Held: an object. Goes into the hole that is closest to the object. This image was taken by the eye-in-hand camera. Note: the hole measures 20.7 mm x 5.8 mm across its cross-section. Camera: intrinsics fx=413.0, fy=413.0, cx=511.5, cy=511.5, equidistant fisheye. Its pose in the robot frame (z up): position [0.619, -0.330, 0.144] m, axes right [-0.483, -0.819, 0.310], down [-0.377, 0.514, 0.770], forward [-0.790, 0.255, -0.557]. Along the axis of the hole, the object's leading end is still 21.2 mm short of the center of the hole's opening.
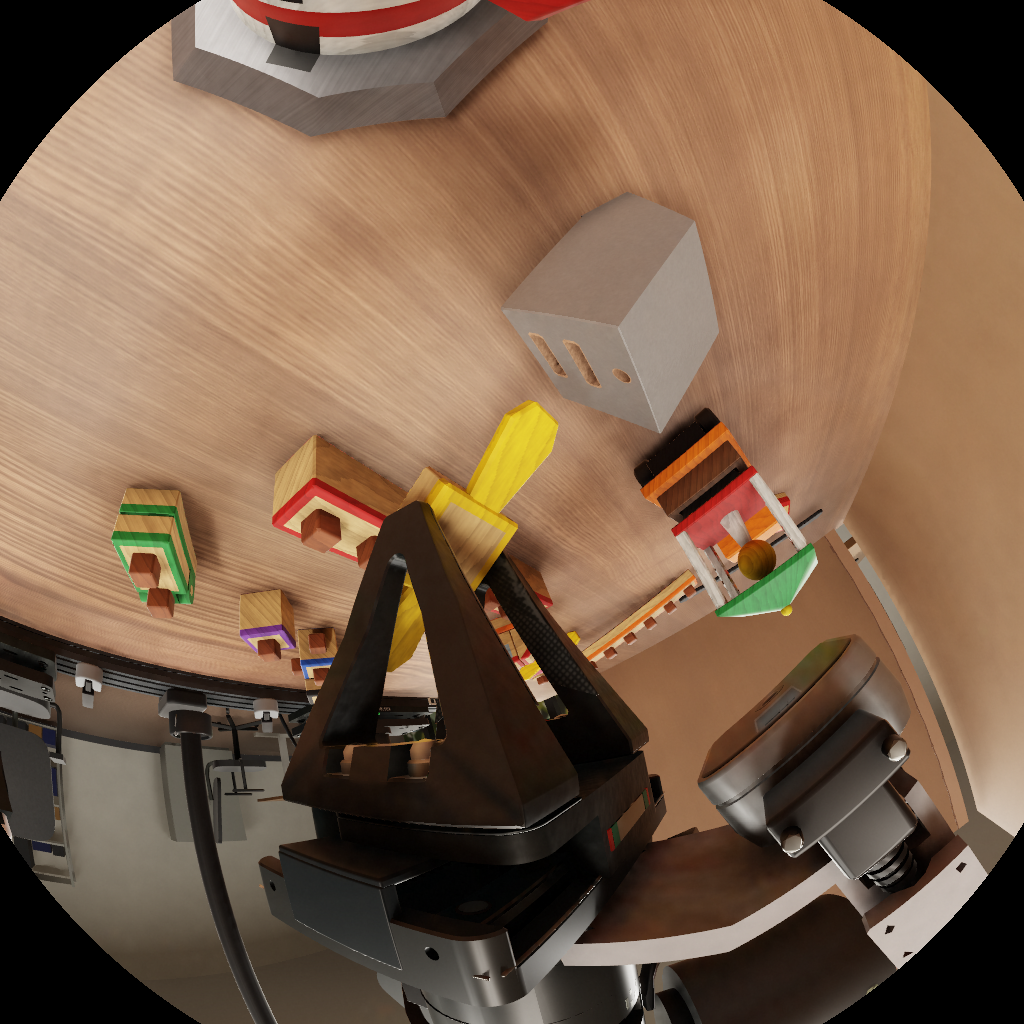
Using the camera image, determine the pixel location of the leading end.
(544, 411)
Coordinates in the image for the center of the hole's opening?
(583, 364)
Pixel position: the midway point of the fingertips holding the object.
(447, 530)
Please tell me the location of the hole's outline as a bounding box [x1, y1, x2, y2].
[565, 342, 599, 386]
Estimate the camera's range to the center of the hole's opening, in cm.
13.3 cm
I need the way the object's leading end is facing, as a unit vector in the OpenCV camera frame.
[0.56, -0.83, -0.04]
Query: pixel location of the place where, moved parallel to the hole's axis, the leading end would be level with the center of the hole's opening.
(582, 358)
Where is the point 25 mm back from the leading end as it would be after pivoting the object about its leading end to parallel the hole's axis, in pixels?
(496, 480)
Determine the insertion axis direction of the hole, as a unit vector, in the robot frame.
[0.00, -0.87, -0.49]
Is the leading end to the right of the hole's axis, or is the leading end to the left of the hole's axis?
left
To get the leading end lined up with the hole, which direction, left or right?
right
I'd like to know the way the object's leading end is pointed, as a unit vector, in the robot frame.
[0.07, -0.89, -0.44]
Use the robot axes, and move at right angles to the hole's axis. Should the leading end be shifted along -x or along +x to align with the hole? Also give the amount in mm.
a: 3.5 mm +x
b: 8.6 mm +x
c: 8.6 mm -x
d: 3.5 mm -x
d
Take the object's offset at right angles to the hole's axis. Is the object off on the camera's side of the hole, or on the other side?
the camera's side
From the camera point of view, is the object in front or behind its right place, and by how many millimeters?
In front, 3.6 mm
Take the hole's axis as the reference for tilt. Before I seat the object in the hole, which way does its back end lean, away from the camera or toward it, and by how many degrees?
Away from the camera, by 5 degrees.
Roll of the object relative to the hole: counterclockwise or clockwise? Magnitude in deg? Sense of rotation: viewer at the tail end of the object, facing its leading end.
9° counterclockwise
